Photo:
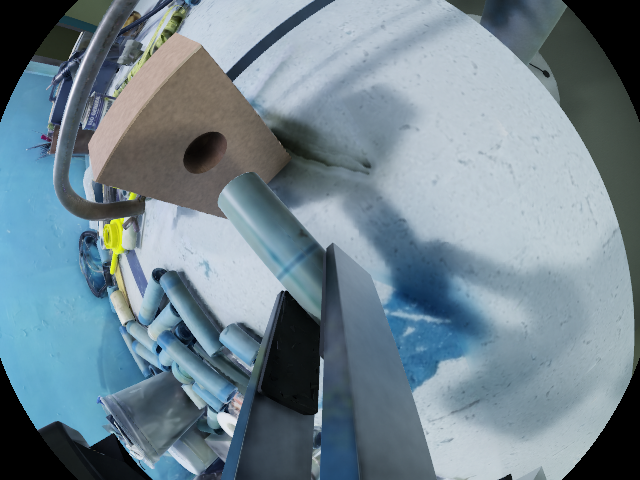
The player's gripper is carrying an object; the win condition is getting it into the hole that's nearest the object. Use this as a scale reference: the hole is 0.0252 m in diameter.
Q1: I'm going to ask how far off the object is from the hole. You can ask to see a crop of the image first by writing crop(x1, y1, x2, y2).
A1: crop(130, 100, 350, 320)
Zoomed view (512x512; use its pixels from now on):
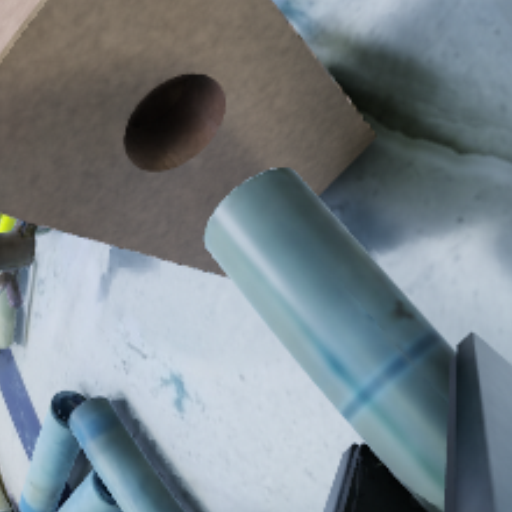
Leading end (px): (251, 210)
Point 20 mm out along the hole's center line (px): (221, 178)
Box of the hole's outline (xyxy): [124, 73, 225, 171]

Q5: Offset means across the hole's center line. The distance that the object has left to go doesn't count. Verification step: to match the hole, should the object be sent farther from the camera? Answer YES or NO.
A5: NO

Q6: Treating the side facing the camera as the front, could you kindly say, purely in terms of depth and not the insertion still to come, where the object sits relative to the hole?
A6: Behind it
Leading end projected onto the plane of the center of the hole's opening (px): (194, 143)
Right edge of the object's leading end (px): (296, 172)

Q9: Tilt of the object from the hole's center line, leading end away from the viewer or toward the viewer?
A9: Toward

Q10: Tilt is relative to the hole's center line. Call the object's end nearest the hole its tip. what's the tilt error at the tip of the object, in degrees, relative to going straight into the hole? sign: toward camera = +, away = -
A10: +6°
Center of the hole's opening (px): (176, 124)
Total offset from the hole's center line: 9 mm
